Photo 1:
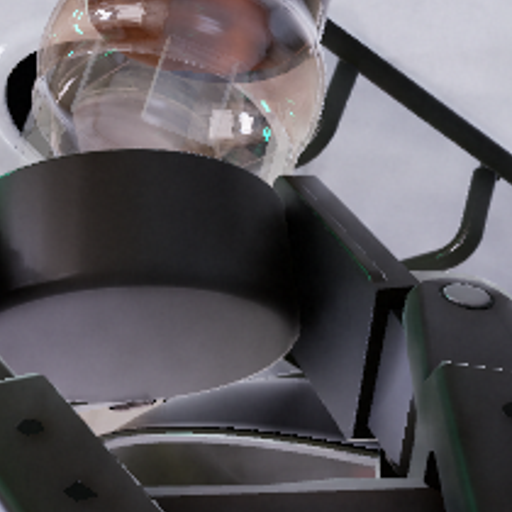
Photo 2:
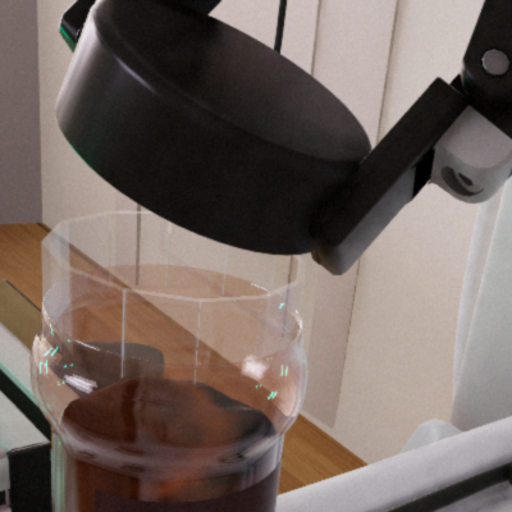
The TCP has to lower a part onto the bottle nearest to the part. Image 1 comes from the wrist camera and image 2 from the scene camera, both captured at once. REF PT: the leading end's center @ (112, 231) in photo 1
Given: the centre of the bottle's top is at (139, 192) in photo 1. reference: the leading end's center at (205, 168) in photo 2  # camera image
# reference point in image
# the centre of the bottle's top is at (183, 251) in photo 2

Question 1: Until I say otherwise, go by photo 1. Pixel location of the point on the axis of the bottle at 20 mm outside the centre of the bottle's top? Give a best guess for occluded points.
(104, 299)
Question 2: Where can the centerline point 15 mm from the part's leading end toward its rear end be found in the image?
(120, 325)
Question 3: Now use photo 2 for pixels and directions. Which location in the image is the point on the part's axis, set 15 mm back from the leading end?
(238, 97)
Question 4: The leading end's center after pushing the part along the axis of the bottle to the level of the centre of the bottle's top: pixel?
(201, 237)
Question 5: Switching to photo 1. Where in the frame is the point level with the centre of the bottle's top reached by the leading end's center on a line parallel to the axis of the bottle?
(136, 160)
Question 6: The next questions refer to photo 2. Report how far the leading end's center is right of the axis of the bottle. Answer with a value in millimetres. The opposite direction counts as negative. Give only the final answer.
2.9
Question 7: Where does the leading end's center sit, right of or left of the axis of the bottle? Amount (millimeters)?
Right, 2.9 mm
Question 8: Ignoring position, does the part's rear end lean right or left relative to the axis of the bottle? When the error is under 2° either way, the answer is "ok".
Right
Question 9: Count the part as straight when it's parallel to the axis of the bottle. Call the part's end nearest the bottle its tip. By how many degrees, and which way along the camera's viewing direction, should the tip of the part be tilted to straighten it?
10.6° toward the camera
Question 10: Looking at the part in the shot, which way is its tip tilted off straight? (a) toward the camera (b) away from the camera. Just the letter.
b
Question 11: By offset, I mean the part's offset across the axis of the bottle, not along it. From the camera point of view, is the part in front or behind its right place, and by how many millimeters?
Behind, 8.8 mm
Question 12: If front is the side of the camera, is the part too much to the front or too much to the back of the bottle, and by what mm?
Too much to the back, 8.8 mm.
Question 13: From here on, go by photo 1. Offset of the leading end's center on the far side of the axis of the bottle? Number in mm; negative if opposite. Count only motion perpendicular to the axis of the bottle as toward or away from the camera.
-9.1
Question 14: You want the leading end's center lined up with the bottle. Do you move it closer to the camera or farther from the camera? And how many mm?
Farther, 9.1 mm
